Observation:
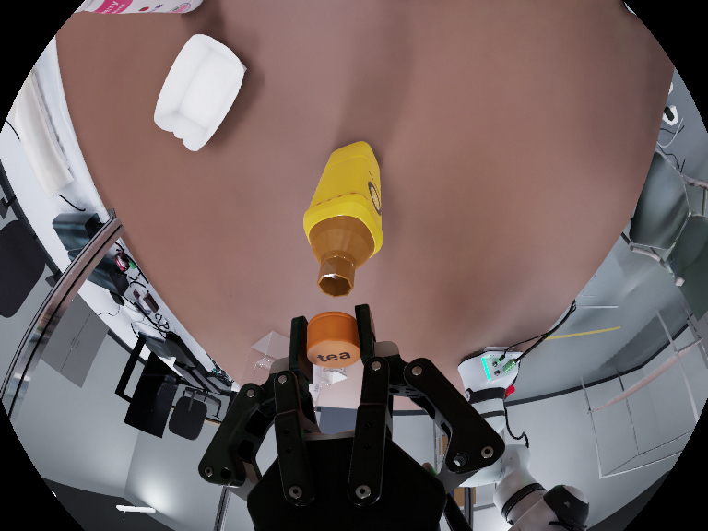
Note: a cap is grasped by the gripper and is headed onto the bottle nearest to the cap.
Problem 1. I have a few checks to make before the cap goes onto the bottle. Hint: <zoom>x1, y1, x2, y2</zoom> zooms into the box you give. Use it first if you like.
<zoom>270, 210, 430, 370</zoom>
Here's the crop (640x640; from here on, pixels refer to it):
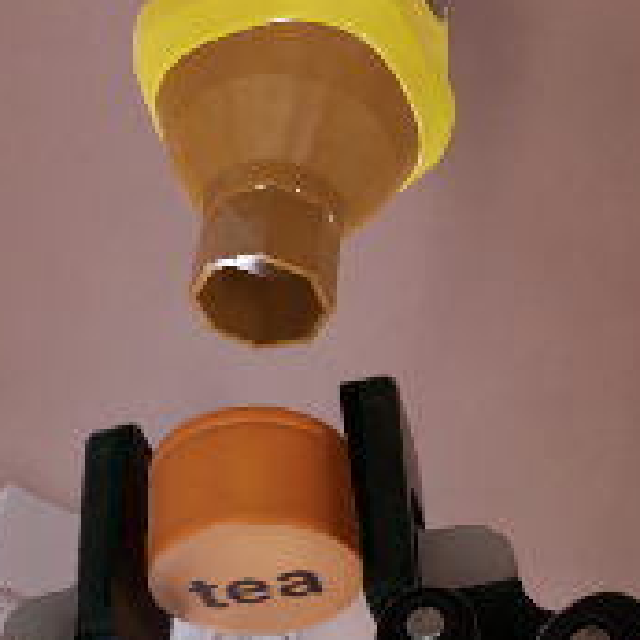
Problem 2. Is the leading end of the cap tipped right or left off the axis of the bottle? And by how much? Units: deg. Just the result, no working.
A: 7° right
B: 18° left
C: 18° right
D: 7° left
D
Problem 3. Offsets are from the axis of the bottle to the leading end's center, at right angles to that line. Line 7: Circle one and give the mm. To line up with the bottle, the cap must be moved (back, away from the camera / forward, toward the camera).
Back, away from the camera, 3.9 mm
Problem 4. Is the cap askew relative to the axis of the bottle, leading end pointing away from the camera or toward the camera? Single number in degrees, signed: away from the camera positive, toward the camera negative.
7
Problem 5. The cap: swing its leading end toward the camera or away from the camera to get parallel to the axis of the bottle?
toward
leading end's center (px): (253, 468)
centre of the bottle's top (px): (260, 304)
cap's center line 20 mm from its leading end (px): (256, 580)
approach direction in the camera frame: [0.07, -0.70, 0.71]
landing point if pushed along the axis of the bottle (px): (277, 292)
